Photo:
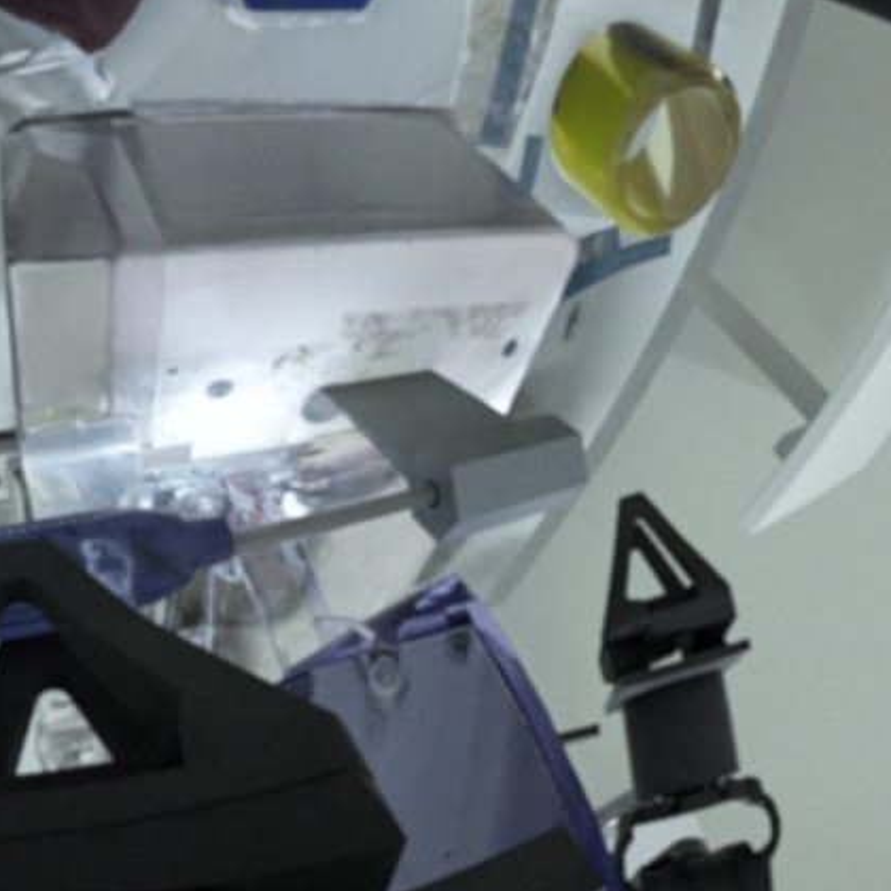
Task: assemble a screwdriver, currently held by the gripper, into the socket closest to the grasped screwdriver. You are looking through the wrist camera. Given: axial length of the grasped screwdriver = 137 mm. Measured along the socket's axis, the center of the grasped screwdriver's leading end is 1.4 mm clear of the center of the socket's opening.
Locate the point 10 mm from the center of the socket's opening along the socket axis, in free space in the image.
(395, 502)

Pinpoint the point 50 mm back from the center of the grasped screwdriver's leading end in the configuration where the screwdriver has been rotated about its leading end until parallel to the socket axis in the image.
(233, 537)

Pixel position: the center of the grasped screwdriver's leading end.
(430, 493)

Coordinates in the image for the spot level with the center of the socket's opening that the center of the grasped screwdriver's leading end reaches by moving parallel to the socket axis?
(435, 492)

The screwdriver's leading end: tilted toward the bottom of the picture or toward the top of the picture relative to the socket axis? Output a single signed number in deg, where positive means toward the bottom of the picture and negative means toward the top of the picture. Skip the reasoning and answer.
-2

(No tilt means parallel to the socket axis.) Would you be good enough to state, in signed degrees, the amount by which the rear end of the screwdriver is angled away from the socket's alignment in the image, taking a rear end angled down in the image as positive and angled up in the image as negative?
+2°

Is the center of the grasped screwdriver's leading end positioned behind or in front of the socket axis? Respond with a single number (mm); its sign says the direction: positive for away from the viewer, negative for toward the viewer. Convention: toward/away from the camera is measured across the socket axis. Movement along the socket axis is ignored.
-2.4

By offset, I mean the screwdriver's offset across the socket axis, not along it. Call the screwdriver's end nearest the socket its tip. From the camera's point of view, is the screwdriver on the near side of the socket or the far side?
The near side.

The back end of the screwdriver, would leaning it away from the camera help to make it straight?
Yes

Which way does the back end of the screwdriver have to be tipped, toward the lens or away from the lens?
Away from the lens

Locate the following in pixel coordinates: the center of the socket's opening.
(430, 493)

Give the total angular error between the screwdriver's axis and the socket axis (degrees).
3 degrees
